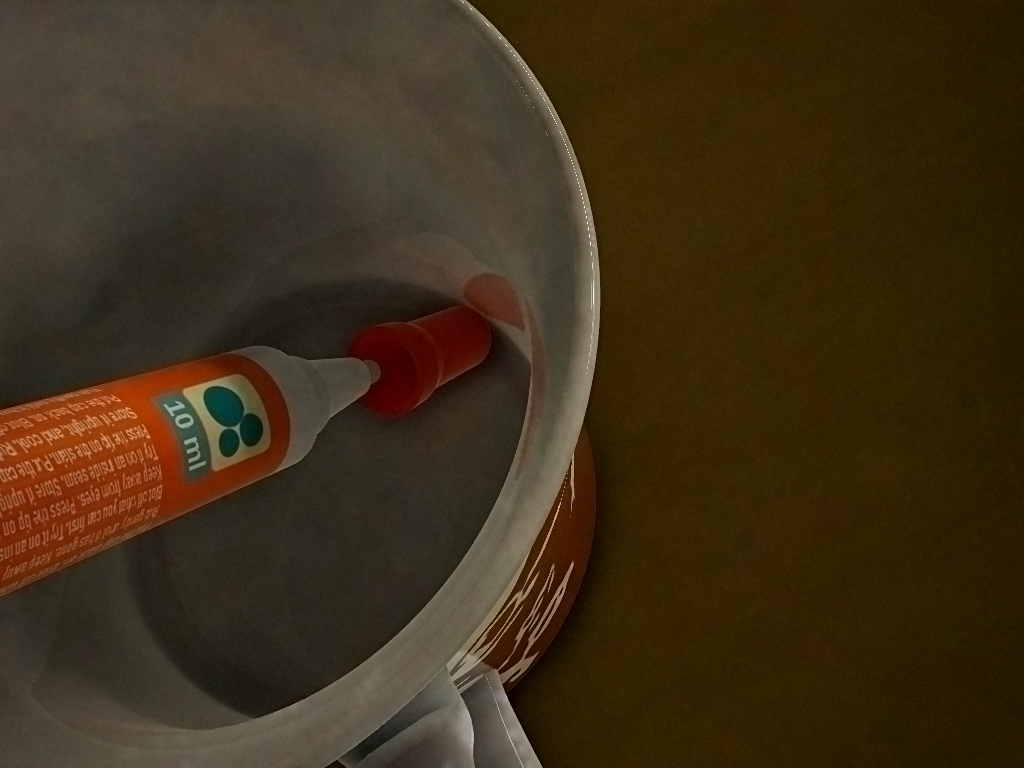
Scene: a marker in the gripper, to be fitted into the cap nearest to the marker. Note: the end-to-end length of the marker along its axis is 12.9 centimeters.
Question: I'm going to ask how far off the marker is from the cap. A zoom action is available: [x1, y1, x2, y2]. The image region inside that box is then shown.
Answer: [250, 210, 490, 450]
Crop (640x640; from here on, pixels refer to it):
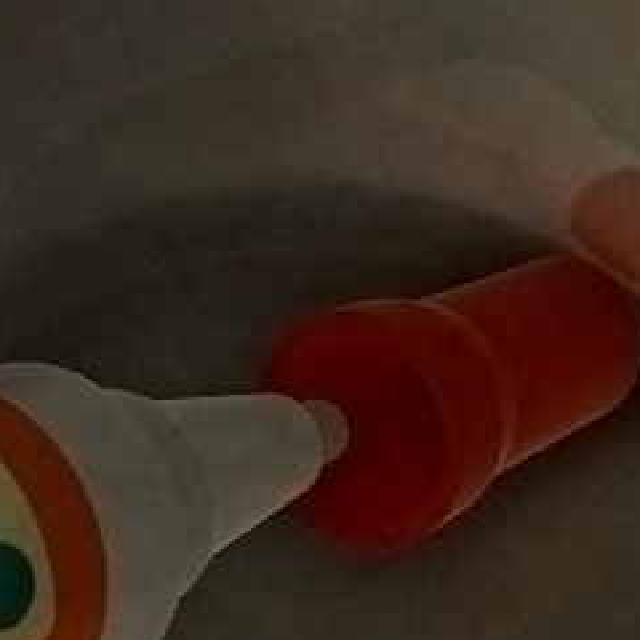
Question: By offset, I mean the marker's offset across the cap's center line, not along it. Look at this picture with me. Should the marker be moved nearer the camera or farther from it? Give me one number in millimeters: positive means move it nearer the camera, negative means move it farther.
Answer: -1.8 mm
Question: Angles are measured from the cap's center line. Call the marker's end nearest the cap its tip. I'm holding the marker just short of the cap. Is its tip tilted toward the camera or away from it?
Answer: Away from the camera.
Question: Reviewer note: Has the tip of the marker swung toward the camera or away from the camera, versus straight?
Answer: The tip has swung 2° away from the camera.
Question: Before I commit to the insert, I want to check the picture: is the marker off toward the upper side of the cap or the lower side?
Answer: It's off toward the upper side in the picture.
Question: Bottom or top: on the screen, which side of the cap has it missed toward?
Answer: top
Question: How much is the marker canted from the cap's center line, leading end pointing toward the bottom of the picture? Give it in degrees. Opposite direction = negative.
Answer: 3
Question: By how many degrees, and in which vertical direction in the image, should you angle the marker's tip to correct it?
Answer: 3° up
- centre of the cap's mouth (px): [356, 432]
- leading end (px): [329, 427]
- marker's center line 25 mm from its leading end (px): [45, 527]
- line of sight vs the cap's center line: 38 deg
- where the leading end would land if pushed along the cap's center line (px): [370, 408]
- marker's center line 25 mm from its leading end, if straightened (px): [43, 556]
